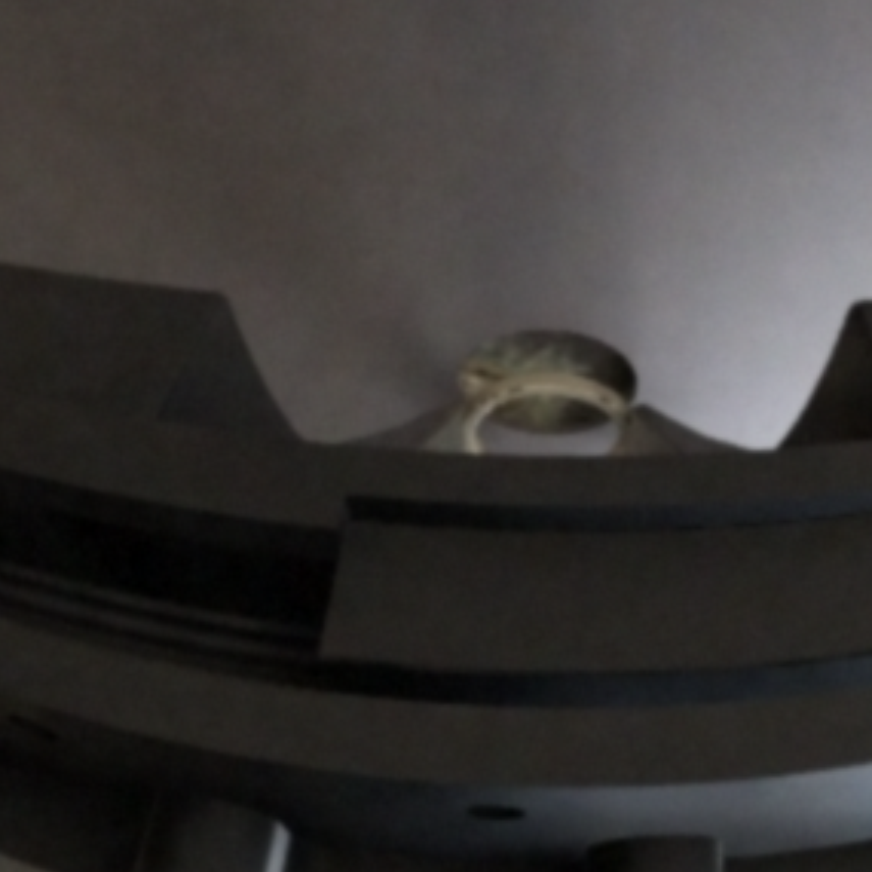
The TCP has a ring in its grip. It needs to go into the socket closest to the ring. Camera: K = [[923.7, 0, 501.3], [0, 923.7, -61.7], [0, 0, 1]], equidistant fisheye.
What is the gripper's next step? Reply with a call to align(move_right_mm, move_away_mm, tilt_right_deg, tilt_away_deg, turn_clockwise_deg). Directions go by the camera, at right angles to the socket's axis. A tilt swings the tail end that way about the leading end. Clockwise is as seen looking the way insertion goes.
align(-0.3, -9.3, -1, 5, 0)
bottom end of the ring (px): [547, 428]
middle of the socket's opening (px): [547, 386]
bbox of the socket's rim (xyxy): [458, 329, 637, 434]
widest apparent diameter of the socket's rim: 179 px
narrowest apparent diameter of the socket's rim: 105 px
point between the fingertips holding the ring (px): [543, 422]
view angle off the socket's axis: 53°
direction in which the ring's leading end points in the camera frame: [0.06, -0.35, 0.94]
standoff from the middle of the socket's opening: 2.5 mm
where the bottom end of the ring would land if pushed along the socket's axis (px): [548, 417]
